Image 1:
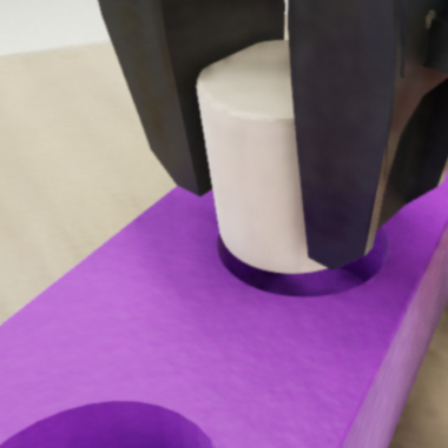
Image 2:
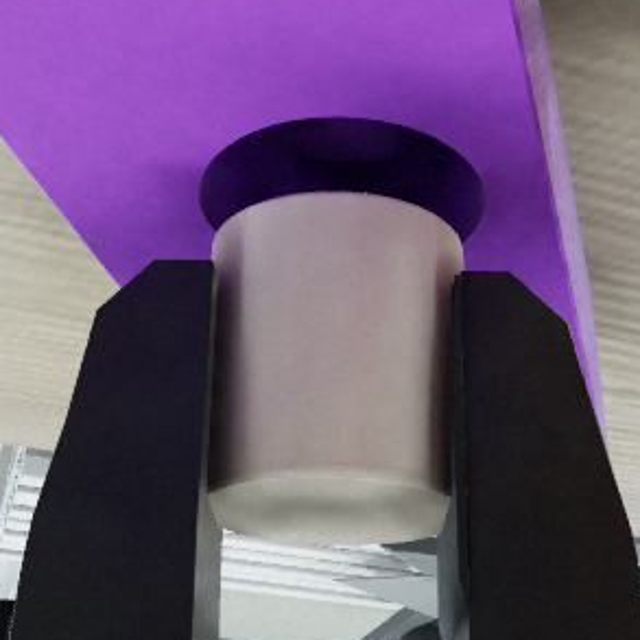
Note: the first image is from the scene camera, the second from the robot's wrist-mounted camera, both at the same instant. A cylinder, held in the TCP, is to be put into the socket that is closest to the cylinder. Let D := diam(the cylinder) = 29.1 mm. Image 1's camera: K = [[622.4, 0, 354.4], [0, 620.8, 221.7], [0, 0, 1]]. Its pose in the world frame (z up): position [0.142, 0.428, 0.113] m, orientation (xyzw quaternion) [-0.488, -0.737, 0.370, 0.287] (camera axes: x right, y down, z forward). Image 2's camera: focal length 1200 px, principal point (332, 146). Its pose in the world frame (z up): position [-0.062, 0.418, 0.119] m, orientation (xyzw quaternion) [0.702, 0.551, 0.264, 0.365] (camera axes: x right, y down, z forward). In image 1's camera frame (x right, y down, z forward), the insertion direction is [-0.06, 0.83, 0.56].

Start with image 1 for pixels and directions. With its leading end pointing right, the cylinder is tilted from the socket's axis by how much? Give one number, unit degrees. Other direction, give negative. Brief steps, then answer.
Leading end at (297, 223)
30 mm back along its center line: (289, 78)
If it were straight, that would be at (299, 72)
The difference has a component of 9.8 px left
At about 6.21 px/mm, that's 9.8 / 6.21 = 1.6 mm
Its rear end leans asin(1.6 / 30) = 3° that way, so its leading end points right
Answer: 3
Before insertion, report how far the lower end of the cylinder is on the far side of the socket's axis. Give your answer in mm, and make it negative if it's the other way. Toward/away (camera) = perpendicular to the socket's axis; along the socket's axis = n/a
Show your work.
Image 1: leading end at (297, 223), socket at (304, 240)
Image 2: leading end at (337, 248), socket at (341, 204)
Let g be the gap along the axis, d the offset away from image 1's camera, and s the offset to the right in image 1
s ≈ -1.4 mm
In image 1 it looks 3.3 mm out along the axis: 0.81 g + 0.59 d = 3.3
In image 2 it looks 5.1 mm out along the axis: 0.83 g - 0.43 d - 0.36 s = 5.1
Solving: g = 4.9 mm, d = -1.2 mm
Answer: -1.2
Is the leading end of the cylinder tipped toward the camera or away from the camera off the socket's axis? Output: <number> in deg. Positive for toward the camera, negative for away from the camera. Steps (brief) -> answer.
If it were straight, the cylinder would be seen about 56° from end-on
It's seen about 51° from end-on
Its rear end leans 56 - 51 = 5° toward the camera, so its leading end points away from the camera
Answer: -5
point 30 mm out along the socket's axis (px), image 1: (307, 97)
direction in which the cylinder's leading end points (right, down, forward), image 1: [-0.01, 0.78, 0.63]
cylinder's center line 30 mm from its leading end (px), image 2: (331, 508)
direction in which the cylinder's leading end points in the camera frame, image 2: [0.02, -0.86, 0.52]
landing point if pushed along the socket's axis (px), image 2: (338, 213)
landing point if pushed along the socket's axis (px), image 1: (297, 243)
